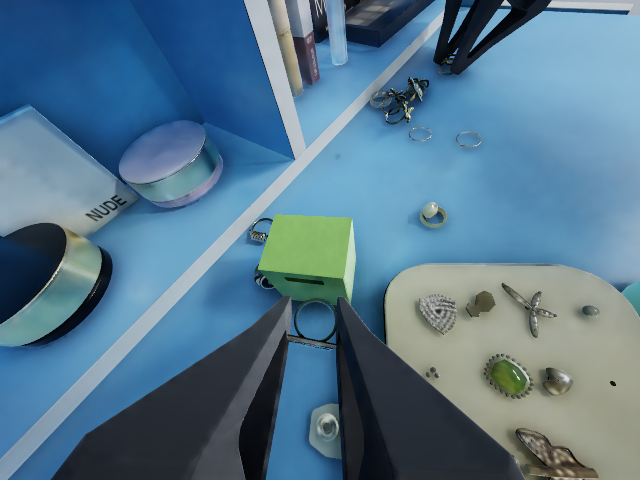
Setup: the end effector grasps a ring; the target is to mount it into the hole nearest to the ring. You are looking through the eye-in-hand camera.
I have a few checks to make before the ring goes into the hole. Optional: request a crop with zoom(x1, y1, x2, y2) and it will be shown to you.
zoom(250, 240, 380, 370)
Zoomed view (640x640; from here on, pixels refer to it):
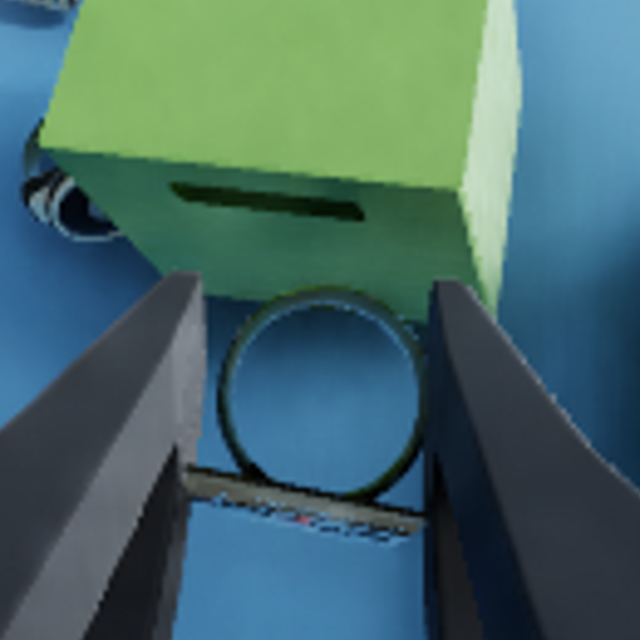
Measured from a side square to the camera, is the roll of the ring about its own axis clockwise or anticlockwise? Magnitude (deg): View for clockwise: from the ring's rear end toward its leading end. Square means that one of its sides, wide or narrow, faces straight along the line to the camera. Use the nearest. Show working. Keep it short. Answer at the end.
Across its leading end, its midline runs from (292, 278) to (396, 299)
Square to the camera, that would run from (292, 279) to (396, 299)
So it's rolled about 1° clockwise
Final answer: 1° clockwise
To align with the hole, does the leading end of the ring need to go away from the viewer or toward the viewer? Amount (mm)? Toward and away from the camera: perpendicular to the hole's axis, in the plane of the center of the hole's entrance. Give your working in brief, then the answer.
Leading end at (344, 289), hole at (266, 202)
Gap along the axis ≈ 9.1 mm
Pushed straight in, it lands at (360, 199)
Its miss has a component of 20.7 px toward the viewer
Scale that way ≈ 3.25 px/mm
Offset = 20.7 / 3.25 = 6.4 mm
Final answer: 6.4 mm away
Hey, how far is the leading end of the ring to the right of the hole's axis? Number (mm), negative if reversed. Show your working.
Leading end at (344, 289), hole at (266, 202)
Gap along the axis ≈ 9.1 mm
Pushed straight in, it lands at (360, 199)
Its miss has a component of 91.7 px to the right
Scale that way ≈ 9.9 px/mm
Offset = 91.7 / 9.9 = 9.3 mm
Final answer: 9.3
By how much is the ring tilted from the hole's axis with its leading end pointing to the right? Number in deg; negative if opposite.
0
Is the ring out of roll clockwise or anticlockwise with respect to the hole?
Clockwise
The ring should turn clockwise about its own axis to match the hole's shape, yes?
No
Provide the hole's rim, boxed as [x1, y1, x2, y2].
[164, 181, 368, 222]
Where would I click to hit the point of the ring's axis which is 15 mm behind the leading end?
(314, 453)
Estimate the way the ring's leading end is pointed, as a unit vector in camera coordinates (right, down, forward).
[0.18, -0.86, 0.48]
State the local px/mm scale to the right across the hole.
9.7
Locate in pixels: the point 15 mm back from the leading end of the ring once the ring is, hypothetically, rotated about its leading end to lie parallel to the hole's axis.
(315, 453)
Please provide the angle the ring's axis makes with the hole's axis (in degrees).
0
